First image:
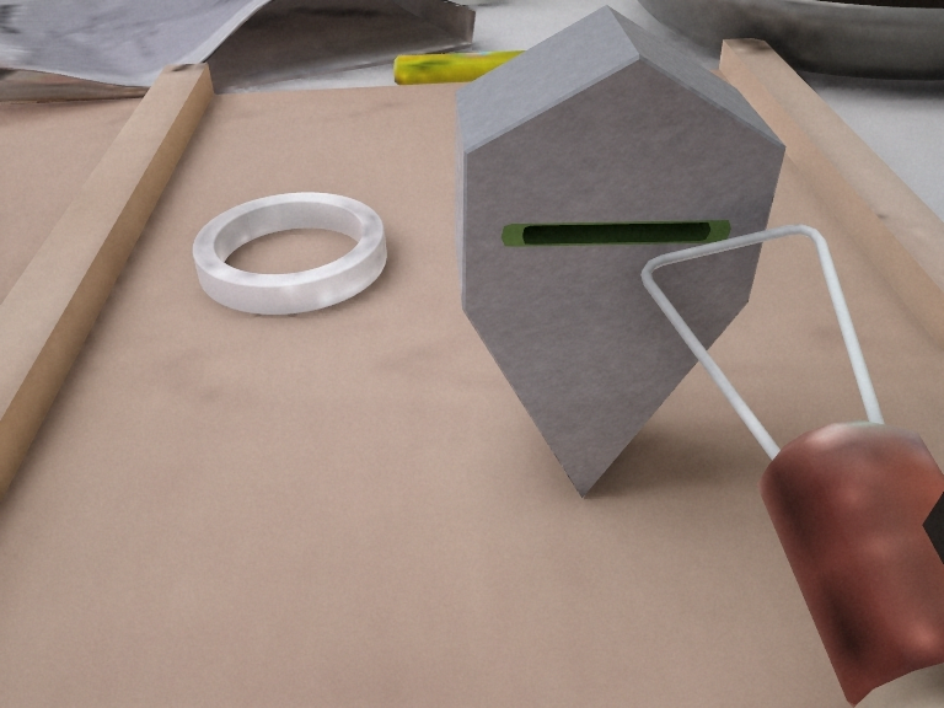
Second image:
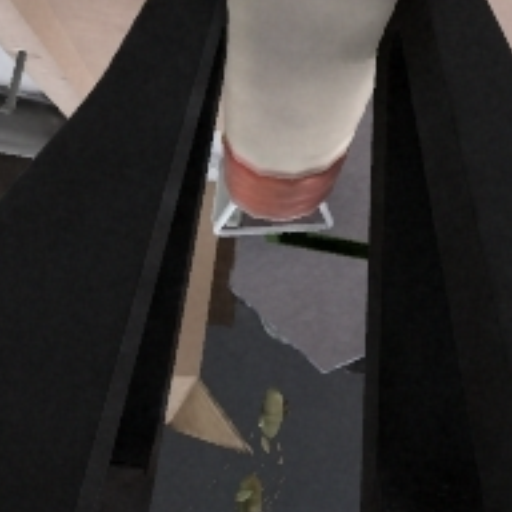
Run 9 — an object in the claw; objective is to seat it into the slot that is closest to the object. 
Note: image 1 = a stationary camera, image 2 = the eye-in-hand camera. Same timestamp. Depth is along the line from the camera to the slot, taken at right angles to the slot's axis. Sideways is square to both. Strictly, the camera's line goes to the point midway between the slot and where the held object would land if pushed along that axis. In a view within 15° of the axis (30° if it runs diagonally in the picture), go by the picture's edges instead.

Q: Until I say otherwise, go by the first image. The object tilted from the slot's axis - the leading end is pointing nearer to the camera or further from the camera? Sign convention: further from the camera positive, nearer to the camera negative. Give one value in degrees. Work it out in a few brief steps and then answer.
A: Leading end at [724, 241]
50 mm back along its center line: [829, 452]
If it were straight, that would be at [826, 414]
The difference has a component of 40.0 px further from the camera
At about 4.66 px/mm, that's 40.0 / 4.66 = 8.6 mm
Its back end leans asin(8.6 / 50) = 10° that way, so its leading end points nearer to the camera
So: -10

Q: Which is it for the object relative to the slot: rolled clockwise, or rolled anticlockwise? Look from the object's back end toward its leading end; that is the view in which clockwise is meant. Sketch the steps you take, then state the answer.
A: Across its leading end, its midline runs from [647, 258] to [801, 223]
Matched to the slot, that would run from [648, 245] to [798, 237]
So it's rolled about 13° anticlockwise
So: Anticlockwise

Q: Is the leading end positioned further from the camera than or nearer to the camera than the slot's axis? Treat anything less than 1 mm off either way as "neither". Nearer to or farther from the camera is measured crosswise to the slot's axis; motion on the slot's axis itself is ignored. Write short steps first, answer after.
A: Leading end at [724, 241], slot at [616, 233]
Gap along the axis ≈ 2.2 mm
Pushed straight in, it lands at [720, 235]
Its miss has a component of 48.5 px further from the camera
Scale that way ≈ 4.42 px/mm
Offset = 48.5 / 4.42 = 11.0 mm
So: Further

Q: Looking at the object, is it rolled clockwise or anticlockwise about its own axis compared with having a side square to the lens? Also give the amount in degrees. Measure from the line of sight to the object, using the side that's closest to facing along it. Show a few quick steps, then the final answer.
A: Across its leading end, its midline runs from [647, 258] to [801, 223]
Square to the camera, that would run from [652, 276] to [799, 204]
So it's rolled about 20° clockwise
So: 20 deg clockwise
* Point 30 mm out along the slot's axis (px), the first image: [653, 324]
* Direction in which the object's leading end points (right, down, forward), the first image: [-0.12, -0.72, 0.68]
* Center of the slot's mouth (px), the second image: [339, 246]
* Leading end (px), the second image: [271, 230]
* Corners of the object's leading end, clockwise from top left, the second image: [220, 230], [322, 224], [323, 230], [220, 236]
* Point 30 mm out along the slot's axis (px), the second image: [358, 245]
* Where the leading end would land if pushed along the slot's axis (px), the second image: [271, 230]

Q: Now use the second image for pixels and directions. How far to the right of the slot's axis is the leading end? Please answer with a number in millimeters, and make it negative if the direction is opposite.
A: -19.7

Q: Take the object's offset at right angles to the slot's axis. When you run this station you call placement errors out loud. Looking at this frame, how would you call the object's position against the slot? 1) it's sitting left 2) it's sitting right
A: 1
